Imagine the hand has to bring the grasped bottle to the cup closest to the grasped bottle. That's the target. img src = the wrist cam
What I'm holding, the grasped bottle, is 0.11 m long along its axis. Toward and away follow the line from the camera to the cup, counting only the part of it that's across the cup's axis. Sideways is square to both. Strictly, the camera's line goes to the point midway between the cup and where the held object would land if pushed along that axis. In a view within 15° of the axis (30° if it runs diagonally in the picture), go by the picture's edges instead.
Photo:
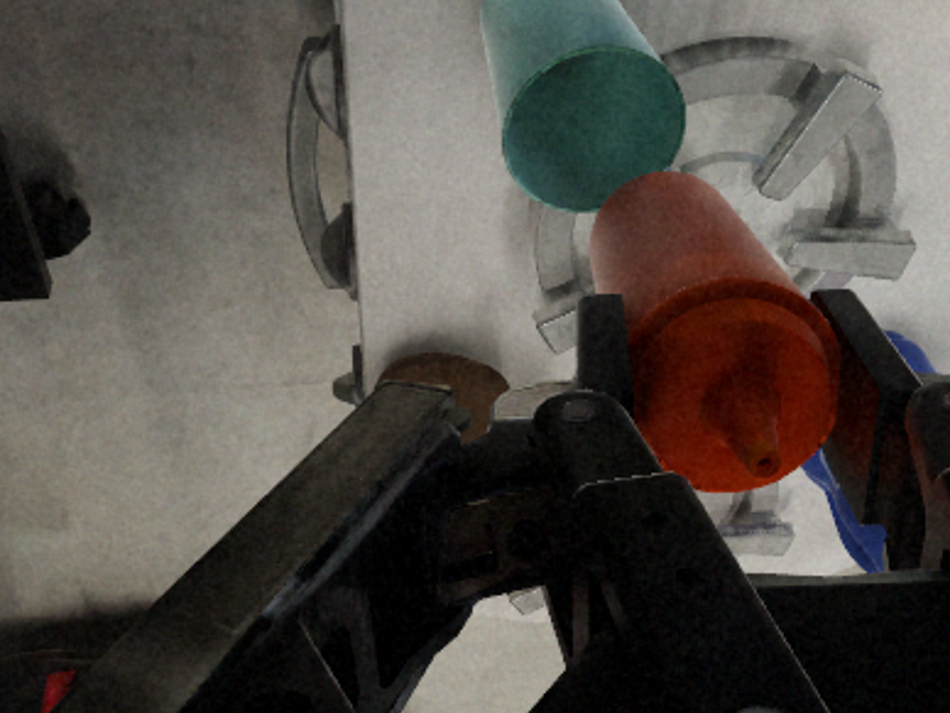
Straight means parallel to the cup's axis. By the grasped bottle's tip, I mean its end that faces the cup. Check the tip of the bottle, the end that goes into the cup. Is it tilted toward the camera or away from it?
Away from it
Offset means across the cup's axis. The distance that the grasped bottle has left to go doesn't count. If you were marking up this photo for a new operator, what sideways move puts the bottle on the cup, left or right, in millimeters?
Left, 4.5 mm
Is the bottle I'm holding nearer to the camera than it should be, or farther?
It's farther than it should be.
